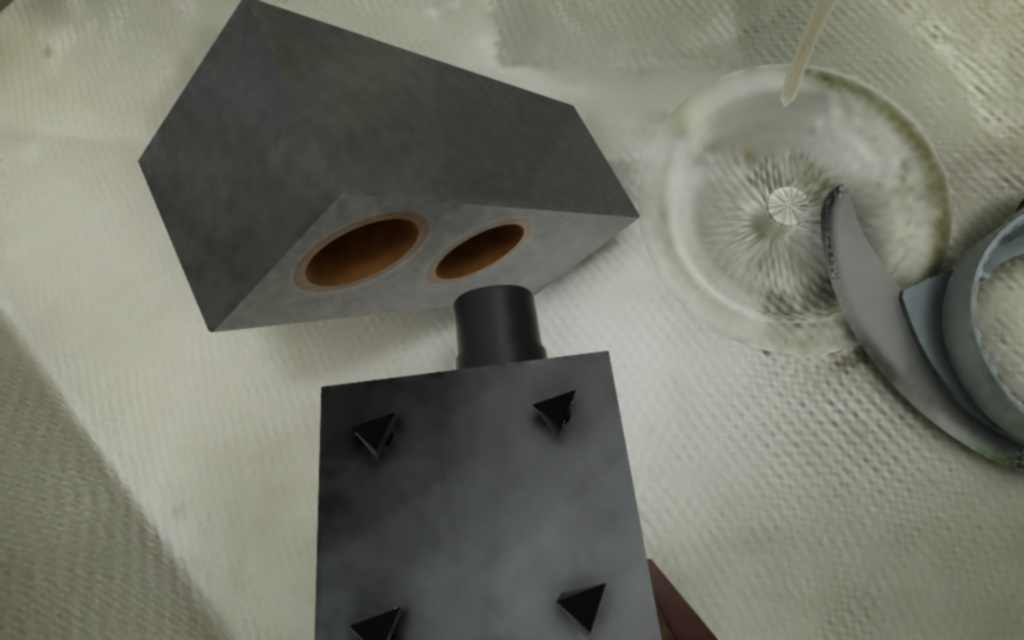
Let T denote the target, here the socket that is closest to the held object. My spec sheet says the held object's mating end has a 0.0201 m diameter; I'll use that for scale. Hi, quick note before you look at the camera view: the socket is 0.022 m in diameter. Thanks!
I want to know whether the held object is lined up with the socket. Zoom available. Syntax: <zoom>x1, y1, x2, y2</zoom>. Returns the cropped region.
<zoom>340, 170, 580, 410</zoom>
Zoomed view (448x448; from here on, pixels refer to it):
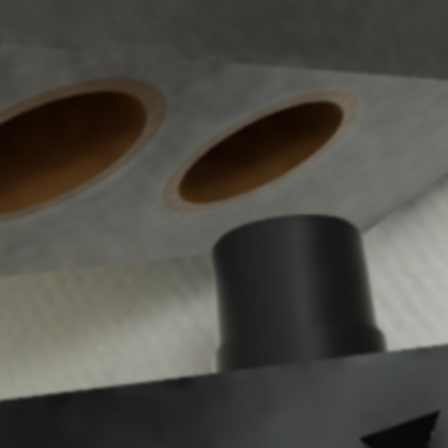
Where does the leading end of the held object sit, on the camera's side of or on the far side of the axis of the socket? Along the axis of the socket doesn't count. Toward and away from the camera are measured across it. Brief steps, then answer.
Leading end at (286, 236), socket at (261, 154)
Gap along the axis ≈ 11.7 mm
Pushed straight in, it lands at (240, 150)
Its miss has a component of 12.8 px towards the camera
Scale that way ≈ 2.84 px/mm
Offset = 12.8 / 2.84 = 4.5 mm
So: camera's side
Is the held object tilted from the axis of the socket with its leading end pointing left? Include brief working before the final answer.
Leading end at (286, 236)
10 mm back along its center line: (296, 321)
If it were straight, that would be at (326, 312)
The difference has a component of 30.8 px left
At about 8.9 px/mm, that's 30.8 / 8.9 = 3.5 mm
Its back end leans asin(3.5 / 10) = 20° that way, so its leading end points right
So: no
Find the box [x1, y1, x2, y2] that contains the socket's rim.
[178, 101, 343, 203]
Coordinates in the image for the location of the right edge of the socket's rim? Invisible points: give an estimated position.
(343, 111)
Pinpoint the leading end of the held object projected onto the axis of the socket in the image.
(306, 237)
